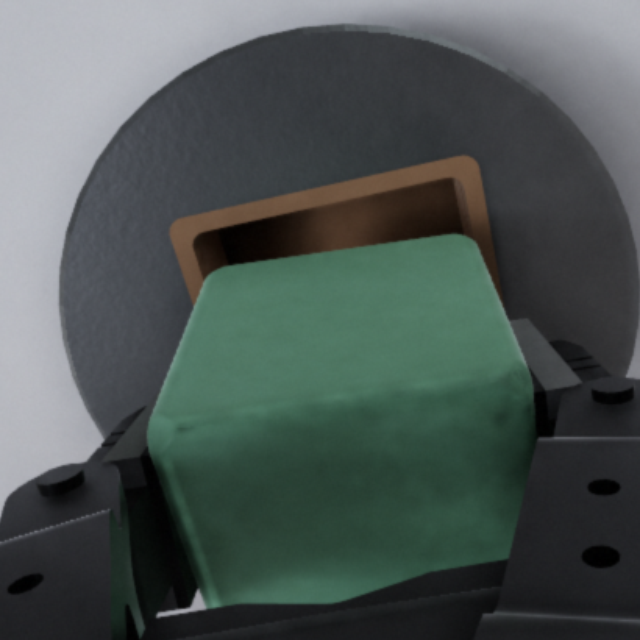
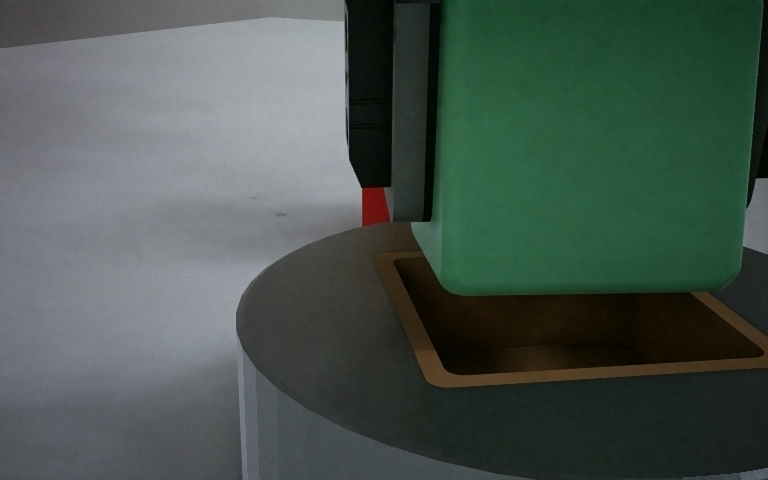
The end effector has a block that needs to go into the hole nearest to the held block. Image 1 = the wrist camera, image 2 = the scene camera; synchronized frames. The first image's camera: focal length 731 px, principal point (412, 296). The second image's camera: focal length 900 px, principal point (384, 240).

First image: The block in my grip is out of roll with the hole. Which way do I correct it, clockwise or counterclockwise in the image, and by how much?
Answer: Counterclockwise, by 5°.
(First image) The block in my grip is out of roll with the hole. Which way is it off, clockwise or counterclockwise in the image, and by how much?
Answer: Clockwise, by 5°.
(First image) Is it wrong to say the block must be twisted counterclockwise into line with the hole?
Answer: No
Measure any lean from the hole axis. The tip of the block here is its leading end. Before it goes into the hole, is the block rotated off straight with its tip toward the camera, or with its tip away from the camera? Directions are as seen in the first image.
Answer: It's rotated with its tip toward the camera.
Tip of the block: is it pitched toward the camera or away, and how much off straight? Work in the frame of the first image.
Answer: Toward, 7°
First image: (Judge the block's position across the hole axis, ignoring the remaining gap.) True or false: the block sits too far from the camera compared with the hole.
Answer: True
